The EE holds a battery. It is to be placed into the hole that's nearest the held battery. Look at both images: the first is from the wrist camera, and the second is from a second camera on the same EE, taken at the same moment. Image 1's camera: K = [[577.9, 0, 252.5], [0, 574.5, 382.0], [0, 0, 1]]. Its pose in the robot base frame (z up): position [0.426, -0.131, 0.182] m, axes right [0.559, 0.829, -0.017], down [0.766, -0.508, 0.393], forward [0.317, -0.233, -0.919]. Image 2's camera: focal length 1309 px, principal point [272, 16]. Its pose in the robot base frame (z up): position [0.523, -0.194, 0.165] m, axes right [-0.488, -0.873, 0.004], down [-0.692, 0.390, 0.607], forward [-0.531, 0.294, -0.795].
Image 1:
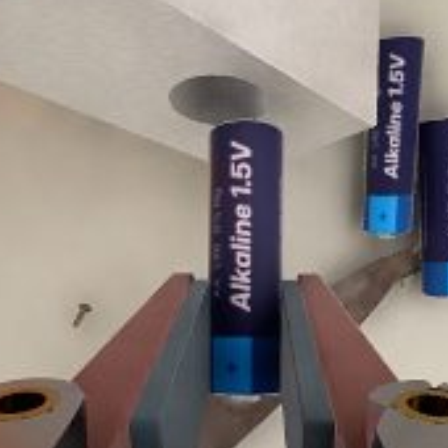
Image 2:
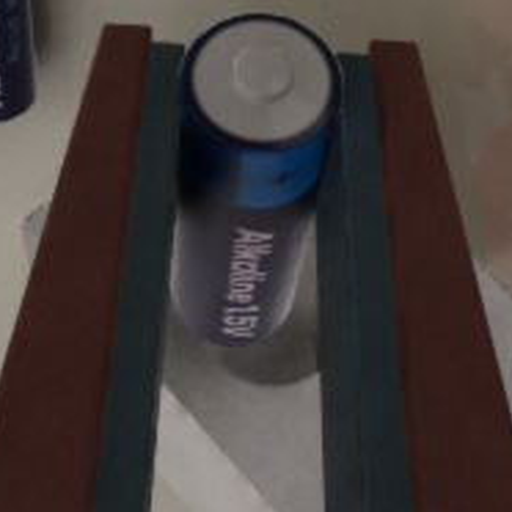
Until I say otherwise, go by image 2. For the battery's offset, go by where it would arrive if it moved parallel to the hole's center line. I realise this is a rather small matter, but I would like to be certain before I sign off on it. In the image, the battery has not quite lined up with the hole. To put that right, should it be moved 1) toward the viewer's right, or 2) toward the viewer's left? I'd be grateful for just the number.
1
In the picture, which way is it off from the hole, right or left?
left
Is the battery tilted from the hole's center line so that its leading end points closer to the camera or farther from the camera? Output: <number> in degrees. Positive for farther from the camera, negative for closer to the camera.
-4
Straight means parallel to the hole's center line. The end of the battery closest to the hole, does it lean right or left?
It leans right.
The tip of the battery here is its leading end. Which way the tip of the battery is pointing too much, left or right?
It points too much to the right.
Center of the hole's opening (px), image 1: [219, 102]
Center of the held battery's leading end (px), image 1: [246, 133]
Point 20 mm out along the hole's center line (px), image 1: [216, 208]
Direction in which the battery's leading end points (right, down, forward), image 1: [0.00, -1.00, -0.05]
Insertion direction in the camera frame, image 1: [0.03, -1.00, 0.02]
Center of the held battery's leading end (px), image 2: [232, 288]
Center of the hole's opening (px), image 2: [272, 307]
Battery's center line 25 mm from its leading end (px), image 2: [245, 198]
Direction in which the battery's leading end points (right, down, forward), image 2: [-0.08, 0.54, 0.84]
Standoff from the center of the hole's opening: 5.7 mm
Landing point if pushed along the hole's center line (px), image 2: [228, 302]
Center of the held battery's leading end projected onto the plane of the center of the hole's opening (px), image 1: [247, 103]
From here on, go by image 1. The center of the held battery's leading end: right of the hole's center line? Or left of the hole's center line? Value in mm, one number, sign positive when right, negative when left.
+5.2
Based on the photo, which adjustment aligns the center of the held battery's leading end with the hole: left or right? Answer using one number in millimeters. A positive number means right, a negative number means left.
-5.2
